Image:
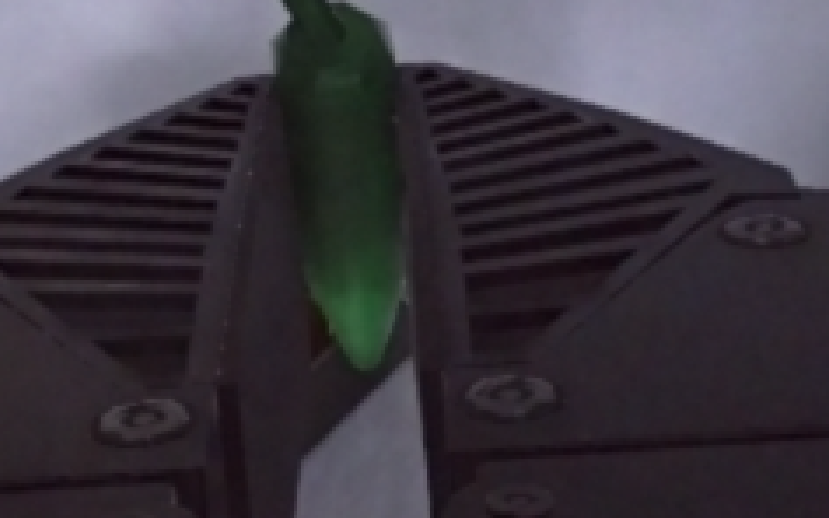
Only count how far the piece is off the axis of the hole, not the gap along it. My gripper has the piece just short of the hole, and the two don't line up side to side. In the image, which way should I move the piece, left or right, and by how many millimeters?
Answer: Left, 9.4 mm
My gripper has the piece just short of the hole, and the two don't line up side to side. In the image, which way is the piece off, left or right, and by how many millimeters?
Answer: Right, 9.4 mm
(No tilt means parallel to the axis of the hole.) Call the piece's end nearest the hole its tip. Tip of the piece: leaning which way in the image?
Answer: Right
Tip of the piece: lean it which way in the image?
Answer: Left
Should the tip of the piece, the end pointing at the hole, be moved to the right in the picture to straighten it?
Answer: No
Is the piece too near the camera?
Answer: Yes
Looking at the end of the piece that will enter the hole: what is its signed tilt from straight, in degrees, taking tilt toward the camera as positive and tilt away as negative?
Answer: -14°
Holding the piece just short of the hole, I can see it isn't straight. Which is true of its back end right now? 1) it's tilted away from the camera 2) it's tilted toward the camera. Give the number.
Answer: 2
